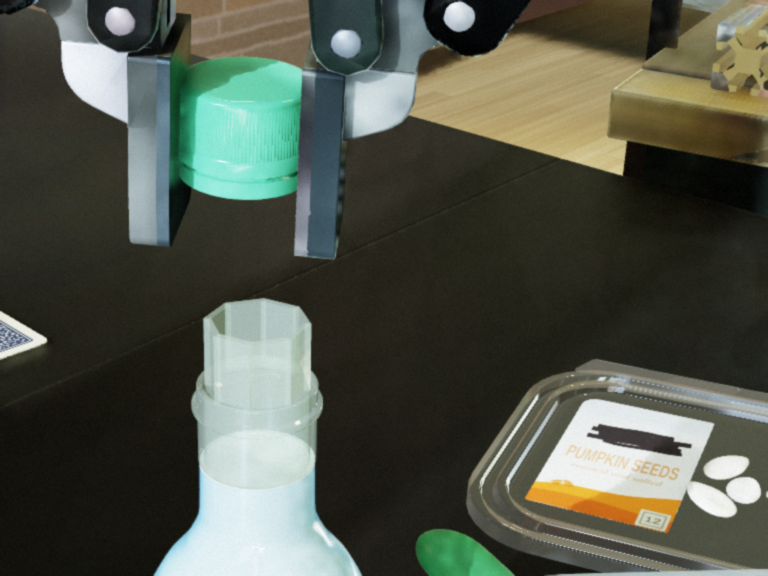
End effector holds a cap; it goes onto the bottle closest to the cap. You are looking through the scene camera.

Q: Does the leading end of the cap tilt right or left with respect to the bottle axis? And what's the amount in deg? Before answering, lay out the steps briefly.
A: Leading end at (244, 171)
10 mm back along its center line: (246, 121)
If it were straight, that would be at (244, 120)
The difference has a component of 1.4 px right
At about 5.46 px/mm, that's 1.4 / 5.46 = 0.3 mm
Its rear end leans asin(0.3 / 10) = 2° that way, so its leading end points left
Answer: left, 2°

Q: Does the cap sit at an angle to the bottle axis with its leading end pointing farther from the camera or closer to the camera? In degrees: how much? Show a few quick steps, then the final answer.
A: Leading end at (244, 171)
10 mm back along its center line: (246, 121)
If it were straight, that would be at (244, 120)
The difference has a component of 1.3 px closer to the camera
At about 1.72 px/mm, that's 1.3 / 1.72 = 0.8 mm
Its rear end leans asin(0.8 / 10) = 5° that way, so its leading end points farther from the camera
Answer: farther, 5°

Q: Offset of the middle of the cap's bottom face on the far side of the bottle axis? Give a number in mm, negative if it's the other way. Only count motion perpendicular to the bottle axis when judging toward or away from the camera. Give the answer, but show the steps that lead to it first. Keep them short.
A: Leading end at (244, 171), bottle at (257, 321)
Gap along the axis ≈ 29.4 mm
Pushed straight on, it lands at (245, 313)
Its miss has a component of 7.9 px farther from the camera
Scale that way ≈ 2.24 px/mm
Offset = 7.9 / 2.24 = 3.5 mm
Answer: 3.5

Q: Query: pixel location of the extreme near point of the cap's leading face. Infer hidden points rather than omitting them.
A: (244, 200)

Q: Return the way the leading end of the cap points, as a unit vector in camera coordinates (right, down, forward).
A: [-0.07, 0.87, 0.48]

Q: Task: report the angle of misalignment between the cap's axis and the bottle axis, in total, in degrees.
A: 5°
